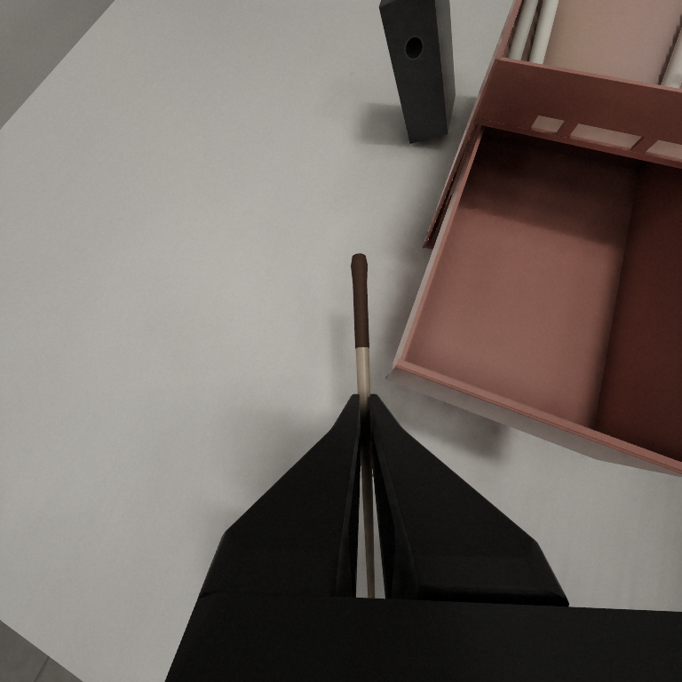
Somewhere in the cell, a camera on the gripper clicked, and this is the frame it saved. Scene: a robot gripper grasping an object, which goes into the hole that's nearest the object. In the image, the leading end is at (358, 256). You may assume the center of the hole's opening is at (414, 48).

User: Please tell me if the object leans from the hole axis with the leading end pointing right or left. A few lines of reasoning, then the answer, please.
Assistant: Leading end at (358, 256)
50 mm back along its center line: (362, 358)
If it were straight, that would be at (333, 354)
The difference has a component of 29.5 px right
At about 2.23 px/mm, that's 29.5 / 2.23 = 13.2 mm
Its rear end leans asin(13.2 / 50) = 15° that way, so its leading end points left
So: left
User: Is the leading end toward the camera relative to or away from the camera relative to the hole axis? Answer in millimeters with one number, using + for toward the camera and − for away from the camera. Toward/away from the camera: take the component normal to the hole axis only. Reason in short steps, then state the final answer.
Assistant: Leading end at (358, 256), hole at (414, 48)
Gap along the axis ≈ 150.9 mm
Pushed straight in, it lands at (414, 44)
Its miss has a component of 3.4 px toward the camera
Scale that way ≈ 2.14 px/mm
Offset = 3.4 / 2.14 = 1.6 mm
So: 1.6
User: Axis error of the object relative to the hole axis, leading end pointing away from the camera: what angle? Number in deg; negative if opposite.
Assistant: -1
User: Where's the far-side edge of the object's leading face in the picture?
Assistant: (357, 260)
